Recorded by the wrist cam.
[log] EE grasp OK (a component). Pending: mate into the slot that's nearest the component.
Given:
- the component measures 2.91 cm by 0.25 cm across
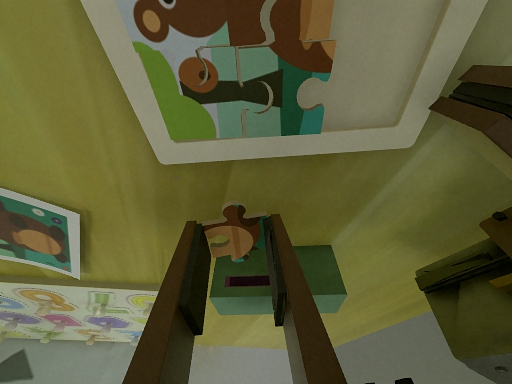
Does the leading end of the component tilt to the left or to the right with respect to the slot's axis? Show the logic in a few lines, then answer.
Leading end at (240, 259)
50 mm back along its center line: (232, 202)
If it were straight, that would be at (225, 199)
The difference has a component of 7.0 px to the right
At about 2.41 px/mm, that's 7.0 / 2.41 = 2.9 mm
Its rear end leans asin(2.9 / 50) = 3° that way, so its leading end points to the left
=> left
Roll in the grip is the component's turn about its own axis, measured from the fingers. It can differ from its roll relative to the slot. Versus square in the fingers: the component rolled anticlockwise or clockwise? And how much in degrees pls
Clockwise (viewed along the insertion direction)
anticlockwise, 6°
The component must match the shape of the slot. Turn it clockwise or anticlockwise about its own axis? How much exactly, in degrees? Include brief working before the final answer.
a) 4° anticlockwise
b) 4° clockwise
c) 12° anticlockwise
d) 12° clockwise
Across its leading end, its midline runs from (234, 261) to (246, 258)
Matched to the slot, that would run from (234, 259) to (246, 259)
So it's rolled about 12° anticlockwise
=> d
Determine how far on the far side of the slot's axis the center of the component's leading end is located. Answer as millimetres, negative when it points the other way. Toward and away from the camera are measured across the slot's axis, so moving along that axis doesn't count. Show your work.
Leading end at (240, 259), slot at (255, 280)
Gap along the axis ≈ 17.0 mm
Pushed straight in, it lands at (244, 273)
Its miss has a component of 10.4 px further from the camera
Scale that way ≈ 1.53 px/mm
Offset = 10.4 / 1.53 = 6.8 mm
=> 6.8
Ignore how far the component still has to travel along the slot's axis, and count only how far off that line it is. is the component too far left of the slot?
yes
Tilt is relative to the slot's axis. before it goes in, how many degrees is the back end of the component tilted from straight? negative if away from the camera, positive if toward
+3°
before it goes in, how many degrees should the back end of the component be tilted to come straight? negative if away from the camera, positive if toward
-3°
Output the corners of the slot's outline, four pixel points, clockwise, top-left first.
(230, 277), (280, 275), (281, 284), (229, 286)
